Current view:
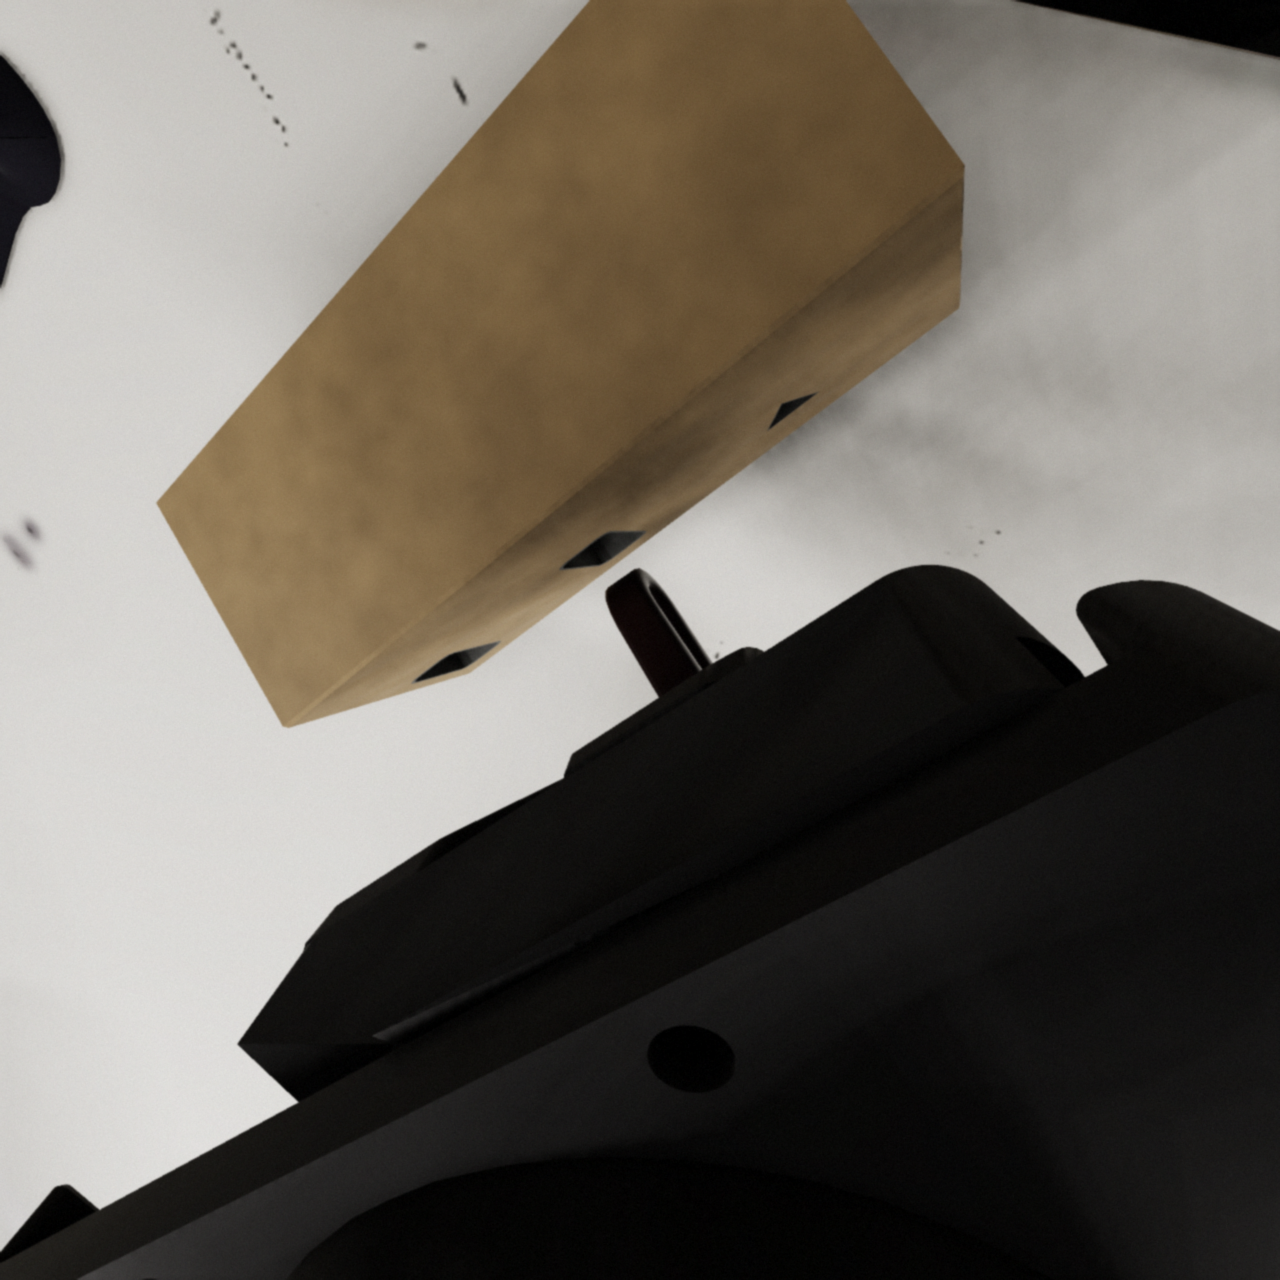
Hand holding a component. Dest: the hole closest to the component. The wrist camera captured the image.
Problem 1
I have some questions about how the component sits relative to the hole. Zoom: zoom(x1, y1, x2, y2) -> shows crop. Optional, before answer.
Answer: zoom(490, 460, 700, 670)
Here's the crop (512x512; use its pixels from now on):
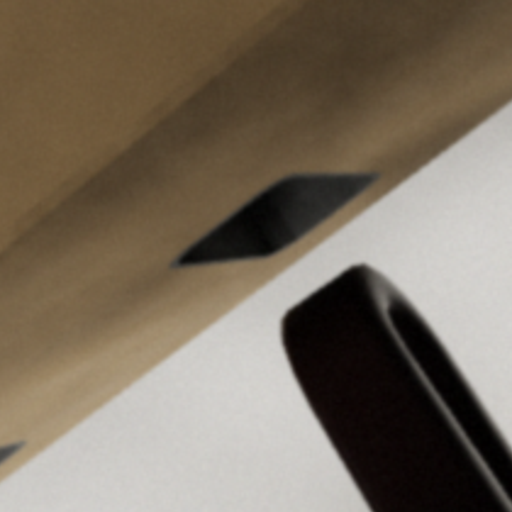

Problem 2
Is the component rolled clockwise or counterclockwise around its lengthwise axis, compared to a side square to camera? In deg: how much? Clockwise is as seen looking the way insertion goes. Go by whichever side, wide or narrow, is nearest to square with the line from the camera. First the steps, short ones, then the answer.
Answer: Across its leading end, its midline runs from (283, 313) to (365, 256)
Square to the camera, that would run from (280, 312) to (367, 257)
So it's rolled about 14° counterclockwise
Final answer: Counterclockwise, 14 degrees

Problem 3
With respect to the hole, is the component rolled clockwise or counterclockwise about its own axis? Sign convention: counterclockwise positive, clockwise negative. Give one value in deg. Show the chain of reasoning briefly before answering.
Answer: Across its leading end, its midline runs from (283, 313) to (365, 256)
Matched to the hole, that would run from (285, 313) to (363, 256)
So it's rolled about 8° clockwise
Final answer: -8

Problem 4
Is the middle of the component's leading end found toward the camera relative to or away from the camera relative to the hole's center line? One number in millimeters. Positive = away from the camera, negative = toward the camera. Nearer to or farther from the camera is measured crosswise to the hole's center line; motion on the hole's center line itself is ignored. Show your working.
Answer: Leading end at (324, 285), hole at (279, 218)
Gap along the axis ≈ 6.5 mm
Pushed straight in, it lands at (278, 212)
Its miss has a component of 5.6 px toward the camera
Scale that way ≈ 2.88 px/mm
Offset = 5.6 / 2.88 = 1.9 mm
Final answer: -1.9

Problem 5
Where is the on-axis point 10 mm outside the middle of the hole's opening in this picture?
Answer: (348, 328)

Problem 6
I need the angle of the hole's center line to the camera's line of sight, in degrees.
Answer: 78 degrees

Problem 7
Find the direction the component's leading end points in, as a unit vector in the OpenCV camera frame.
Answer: [-0.52, -0.84, 0.11]

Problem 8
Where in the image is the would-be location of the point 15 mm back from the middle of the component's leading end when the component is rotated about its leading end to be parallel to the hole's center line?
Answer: (430, 453)
